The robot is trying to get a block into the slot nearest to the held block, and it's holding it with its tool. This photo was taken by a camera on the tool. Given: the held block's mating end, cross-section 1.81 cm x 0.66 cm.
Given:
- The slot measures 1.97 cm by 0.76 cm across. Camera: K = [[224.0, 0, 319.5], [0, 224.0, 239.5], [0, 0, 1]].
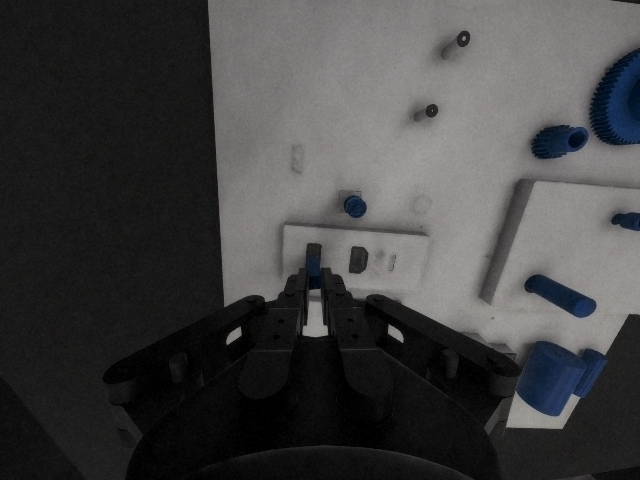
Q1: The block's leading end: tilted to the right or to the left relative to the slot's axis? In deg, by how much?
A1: Left, 1 deg
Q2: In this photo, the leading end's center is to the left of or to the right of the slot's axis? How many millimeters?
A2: 0 mm
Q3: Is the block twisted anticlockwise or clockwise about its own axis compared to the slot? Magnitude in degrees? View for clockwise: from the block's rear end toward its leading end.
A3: Anticlockwise, 11 deg
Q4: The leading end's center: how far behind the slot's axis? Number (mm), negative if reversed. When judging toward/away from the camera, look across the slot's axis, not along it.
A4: 3
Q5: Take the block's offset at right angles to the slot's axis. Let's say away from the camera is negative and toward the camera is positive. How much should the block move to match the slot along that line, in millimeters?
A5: +3 mm
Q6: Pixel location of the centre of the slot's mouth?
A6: (313, 257)
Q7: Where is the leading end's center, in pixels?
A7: (313, 265)
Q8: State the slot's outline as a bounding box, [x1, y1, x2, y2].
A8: [307, 245, 318, 268]
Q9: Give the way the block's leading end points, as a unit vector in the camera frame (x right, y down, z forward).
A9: [-0.05, -0.30, 0.95]
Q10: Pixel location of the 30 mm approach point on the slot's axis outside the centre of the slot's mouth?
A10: (313, 274)
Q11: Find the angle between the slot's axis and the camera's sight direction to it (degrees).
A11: 22 deg
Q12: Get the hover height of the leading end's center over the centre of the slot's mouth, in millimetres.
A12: 9 mm
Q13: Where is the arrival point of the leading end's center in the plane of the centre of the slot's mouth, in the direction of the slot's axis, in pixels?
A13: (313, 261)
